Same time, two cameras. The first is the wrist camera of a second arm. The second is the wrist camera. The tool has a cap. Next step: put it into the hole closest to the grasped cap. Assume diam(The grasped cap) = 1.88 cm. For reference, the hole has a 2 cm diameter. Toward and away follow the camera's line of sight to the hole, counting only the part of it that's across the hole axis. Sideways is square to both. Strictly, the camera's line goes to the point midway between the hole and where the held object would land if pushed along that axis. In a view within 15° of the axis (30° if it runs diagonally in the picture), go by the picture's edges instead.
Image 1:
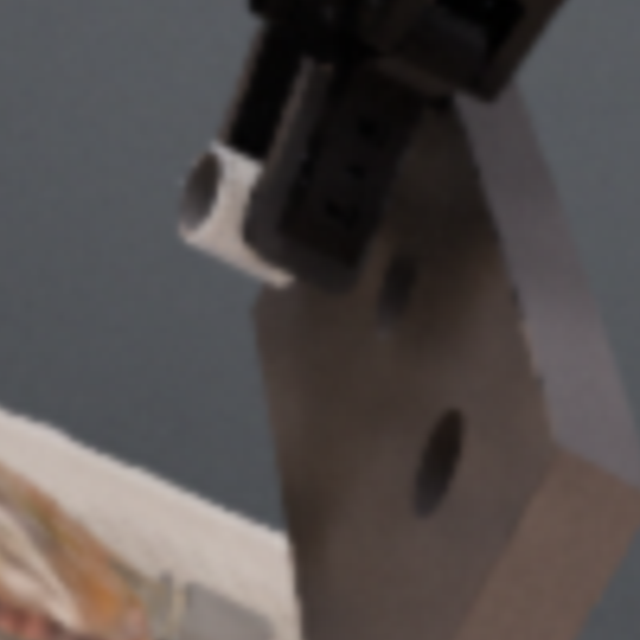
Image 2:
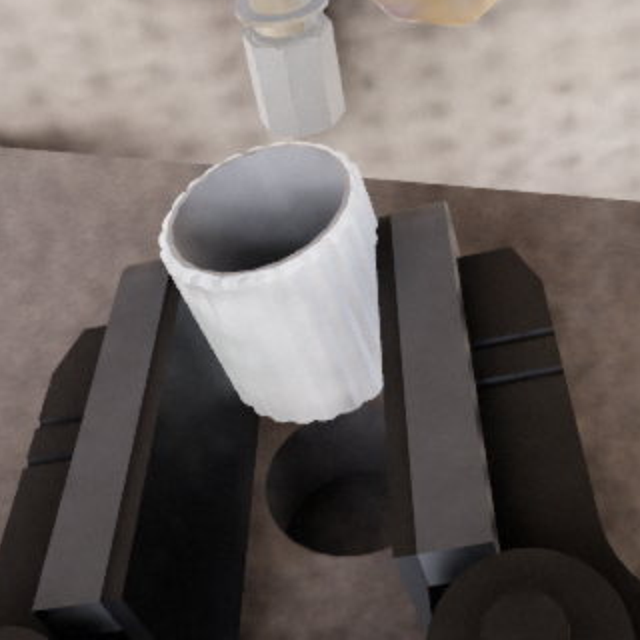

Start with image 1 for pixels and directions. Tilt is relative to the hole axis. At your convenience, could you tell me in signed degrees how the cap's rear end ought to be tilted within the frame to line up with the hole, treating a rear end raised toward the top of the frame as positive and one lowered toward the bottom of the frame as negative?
-1.6°
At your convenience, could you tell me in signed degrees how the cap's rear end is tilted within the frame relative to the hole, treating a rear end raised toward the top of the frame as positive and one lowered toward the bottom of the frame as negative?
+1.6°
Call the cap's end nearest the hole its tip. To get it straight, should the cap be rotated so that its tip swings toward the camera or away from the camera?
Toward the camera
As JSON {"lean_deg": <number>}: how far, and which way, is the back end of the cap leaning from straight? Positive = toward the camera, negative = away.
{"lean_deg": 8.7}
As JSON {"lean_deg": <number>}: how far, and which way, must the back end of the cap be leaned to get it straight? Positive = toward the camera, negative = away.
{"lean_deg": -8.7}
